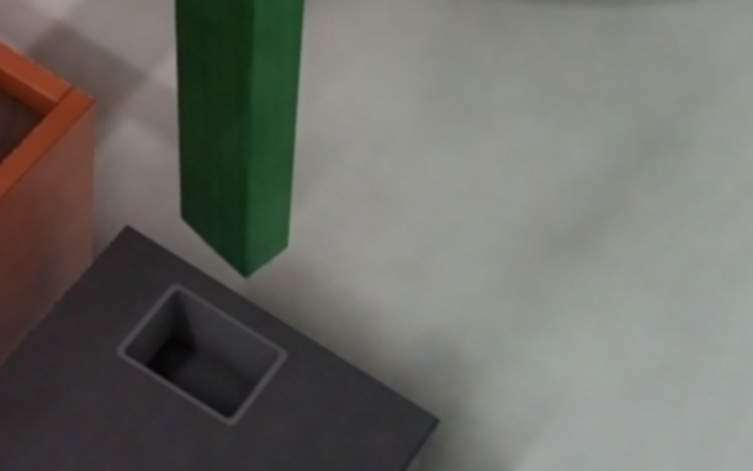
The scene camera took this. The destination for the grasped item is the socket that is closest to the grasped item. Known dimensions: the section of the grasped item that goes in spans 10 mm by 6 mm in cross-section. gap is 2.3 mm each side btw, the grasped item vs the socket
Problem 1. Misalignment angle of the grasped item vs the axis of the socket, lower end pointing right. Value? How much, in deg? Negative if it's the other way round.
4

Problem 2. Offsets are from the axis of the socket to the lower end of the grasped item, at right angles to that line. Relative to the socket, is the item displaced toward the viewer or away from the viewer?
Toward the viewer

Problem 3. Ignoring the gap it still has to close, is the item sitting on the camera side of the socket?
Yes

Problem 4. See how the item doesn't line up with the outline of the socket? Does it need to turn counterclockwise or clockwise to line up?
counterclockwise

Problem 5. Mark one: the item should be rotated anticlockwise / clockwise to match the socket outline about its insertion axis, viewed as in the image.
anticlockwise

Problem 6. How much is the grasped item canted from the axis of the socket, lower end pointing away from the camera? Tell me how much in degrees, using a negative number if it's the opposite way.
-1

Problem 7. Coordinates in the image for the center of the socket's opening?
(202, 353)

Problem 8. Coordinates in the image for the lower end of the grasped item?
(234, 257)

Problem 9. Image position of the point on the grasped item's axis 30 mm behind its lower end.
(237, 71)

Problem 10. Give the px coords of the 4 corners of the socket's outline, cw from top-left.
(177, 287), (282, 353), (229, 420), (121, 352)

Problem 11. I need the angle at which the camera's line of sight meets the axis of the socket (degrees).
29°

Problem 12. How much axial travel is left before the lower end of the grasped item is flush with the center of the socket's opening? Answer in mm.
22.8 mm
